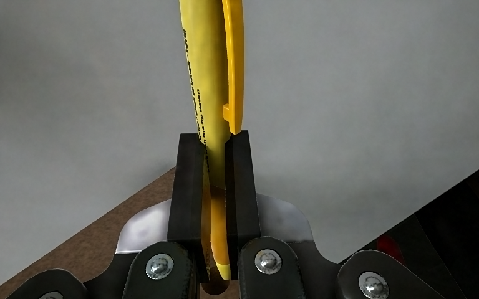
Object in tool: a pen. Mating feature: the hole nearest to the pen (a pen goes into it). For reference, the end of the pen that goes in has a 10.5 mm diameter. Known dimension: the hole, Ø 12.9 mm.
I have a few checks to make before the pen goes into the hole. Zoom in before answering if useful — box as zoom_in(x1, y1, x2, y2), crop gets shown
zoom_in(210, 189, 320, 299)
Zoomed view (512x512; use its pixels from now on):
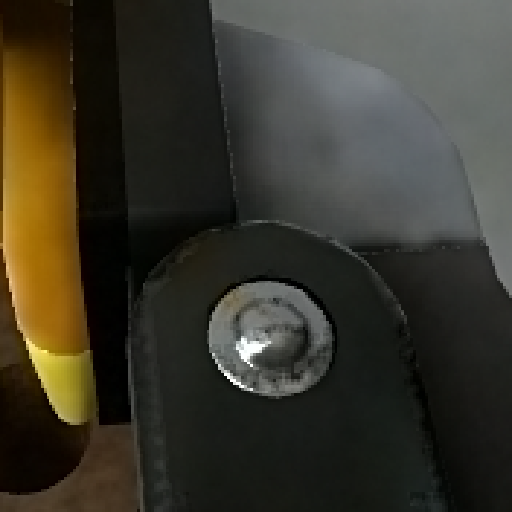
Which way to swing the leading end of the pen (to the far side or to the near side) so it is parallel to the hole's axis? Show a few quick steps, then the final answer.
If it were straight, the pen would be seen about 26° from end-on
It's seen about 31° from end-on
Its back end leans 31 - 26 = 5° to the far side, so its leading end points to the near side
So: far side
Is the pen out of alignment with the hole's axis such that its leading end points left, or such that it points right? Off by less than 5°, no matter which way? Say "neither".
neither
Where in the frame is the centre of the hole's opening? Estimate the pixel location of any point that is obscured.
(25, 426)
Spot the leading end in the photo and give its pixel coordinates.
(77, 405)
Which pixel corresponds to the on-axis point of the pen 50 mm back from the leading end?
(45, 36)
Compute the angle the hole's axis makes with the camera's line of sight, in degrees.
26°
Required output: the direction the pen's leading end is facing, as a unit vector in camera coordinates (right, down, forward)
[0.02, 0.80, 0.60]
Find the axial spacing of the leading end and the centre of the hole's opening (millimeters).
2.8 mm
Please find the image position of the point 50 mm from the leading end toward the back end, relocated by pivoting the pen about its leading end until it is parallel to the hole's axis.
(37, 78)
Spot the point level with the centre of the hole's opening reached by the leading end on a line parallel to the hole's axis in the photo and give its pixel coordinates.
(78, 418)
